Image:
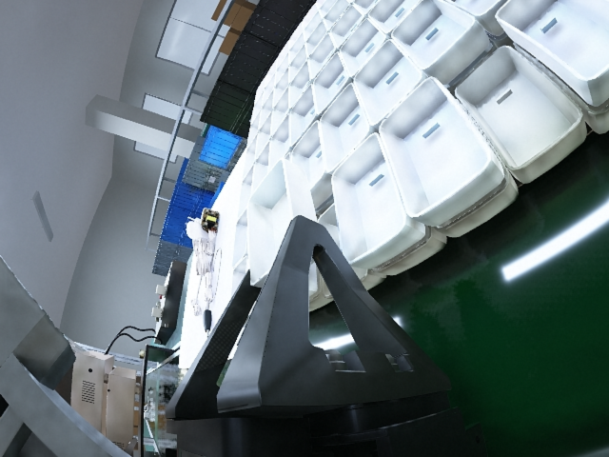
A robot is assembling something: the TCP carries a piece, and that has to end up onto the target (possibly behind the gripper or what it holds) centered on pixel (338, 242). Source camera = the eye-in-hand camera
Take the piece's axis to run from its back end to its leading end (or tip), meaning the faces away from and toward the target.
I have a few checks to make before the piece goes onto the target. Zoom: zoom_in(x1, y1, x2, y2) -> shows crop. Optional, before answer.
zoom_in(230, 140, 450, 360)
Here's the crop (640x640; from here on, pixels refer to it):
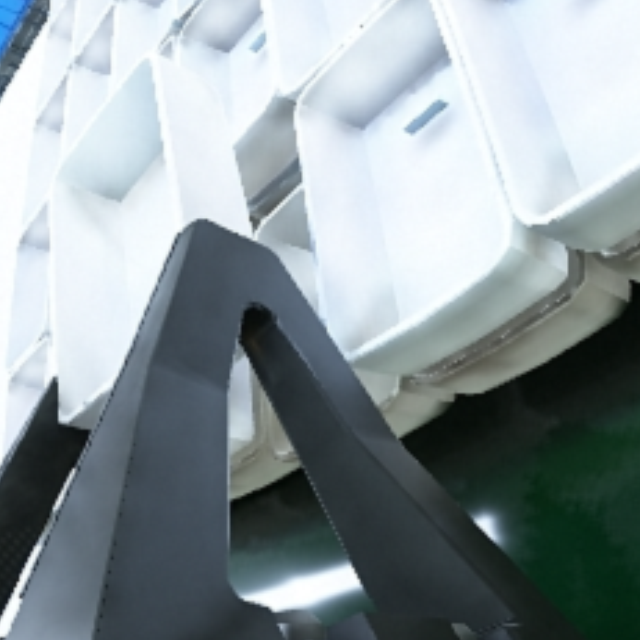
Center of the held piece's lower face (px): (190, 257)
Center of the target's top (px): (316, 298)
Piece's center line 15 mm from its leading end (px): (117, 231)
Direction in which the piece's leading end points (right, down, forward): [0.80, 0.29, 0.53]
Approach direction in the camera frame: [0.84, 0.27, 0.47]
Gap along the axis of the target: 31.6 mm
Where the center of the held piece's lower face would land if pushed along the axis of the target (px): (329, 301)

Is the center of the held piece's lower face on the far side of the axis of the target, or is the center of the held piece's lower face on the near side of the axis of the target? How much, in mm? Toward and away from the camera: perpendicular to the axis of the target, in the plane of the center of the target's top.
Near side, 4.6 mm

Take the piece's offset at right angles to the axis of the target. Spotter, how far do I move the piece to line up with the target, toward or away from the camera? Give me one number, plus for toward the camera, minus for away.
-4.6 mm

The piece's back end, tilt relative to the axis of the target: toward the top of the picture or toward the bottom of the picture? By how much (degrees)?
Up, 2 degrees

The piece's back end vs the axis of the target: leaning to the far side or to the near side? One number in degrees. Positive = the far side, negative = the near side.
-4

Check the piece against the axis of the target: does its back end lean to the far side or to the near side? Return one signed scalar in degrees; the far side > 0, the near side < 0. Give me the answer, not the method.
-4

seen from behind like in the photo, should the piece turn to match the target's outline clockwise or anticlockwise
clockwise

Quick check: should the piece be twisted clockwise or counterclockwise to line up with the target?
clockwise
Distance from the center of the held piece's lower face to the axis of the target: 4.6 mm
